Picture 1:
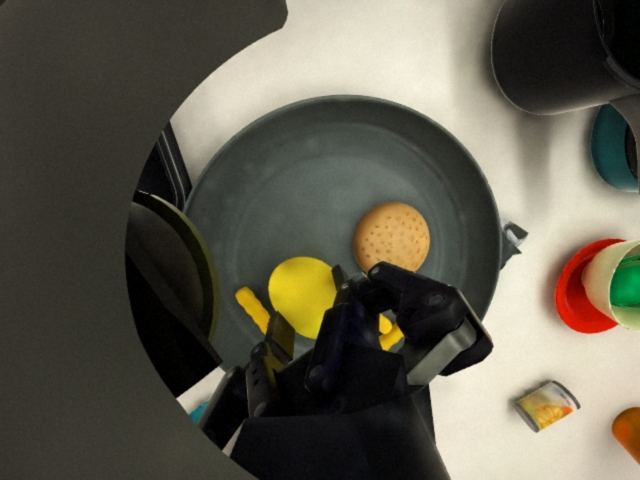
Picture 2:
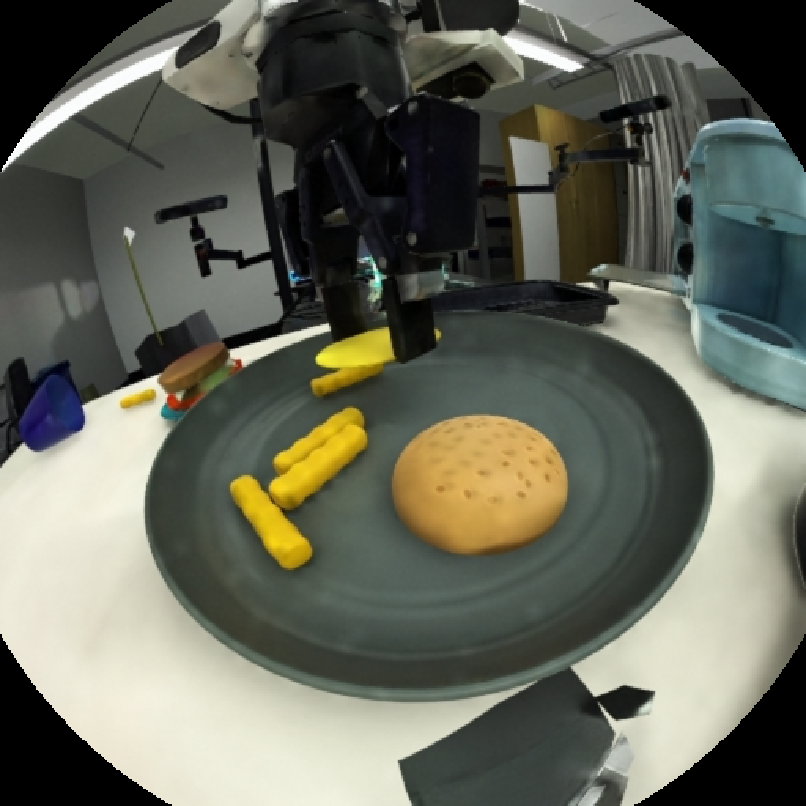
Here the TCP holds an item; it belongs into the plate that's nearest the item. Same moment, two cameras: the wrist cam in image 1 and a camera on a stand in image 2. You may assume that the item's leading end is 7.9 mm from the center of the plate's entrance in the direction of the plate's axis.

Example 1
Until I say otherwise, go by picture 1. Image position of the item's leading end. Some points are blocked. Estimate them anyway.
(311,298)
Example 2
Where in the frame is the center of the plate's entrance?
(346,275)
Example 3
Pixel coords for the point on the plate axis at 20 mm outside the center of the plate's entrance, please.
(351,285)
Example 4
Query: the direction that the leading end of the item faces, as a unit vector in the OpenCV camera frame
[-0.06, -0.21, 0.97]
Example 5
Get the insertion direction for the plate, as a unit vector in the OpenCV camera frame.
[-0.09, -0.22, 0.97]
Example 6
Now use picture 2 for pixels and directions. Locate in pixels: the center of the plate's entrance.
(415,375)
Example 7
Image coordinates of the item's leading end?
(381,345)
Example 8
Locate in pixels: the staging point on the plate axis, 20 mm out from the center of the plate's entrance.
(410,333)
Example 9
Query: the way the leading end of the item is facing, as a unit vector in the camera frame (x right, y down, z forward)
[0.12, 0.88, 0.45]
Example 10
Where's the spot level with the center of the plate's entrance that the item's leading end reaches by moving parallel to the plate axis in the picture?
(383,359)
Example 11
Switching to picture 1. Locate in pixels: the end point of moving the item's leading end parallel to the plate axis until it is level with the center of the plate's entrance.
(311,293)
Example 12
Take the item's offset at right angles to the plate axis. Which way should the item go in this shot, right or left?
It should go right.
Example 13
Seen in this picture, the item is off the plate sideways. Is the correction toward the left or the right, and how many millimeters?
Toward the right, 30 mm
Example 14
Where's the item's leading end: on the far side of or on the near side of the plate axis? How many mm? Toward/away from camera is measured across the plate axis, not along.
6 mm to the far side
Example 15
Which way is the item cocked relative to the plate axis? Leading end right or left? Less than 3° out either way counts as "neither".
neither
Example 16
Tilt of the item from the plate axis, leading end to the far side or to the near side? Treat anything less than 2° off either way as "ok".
ok
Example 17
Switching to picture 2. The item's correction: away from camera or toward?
Toward the camera.
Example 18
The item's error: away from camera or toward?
Away from the camera.
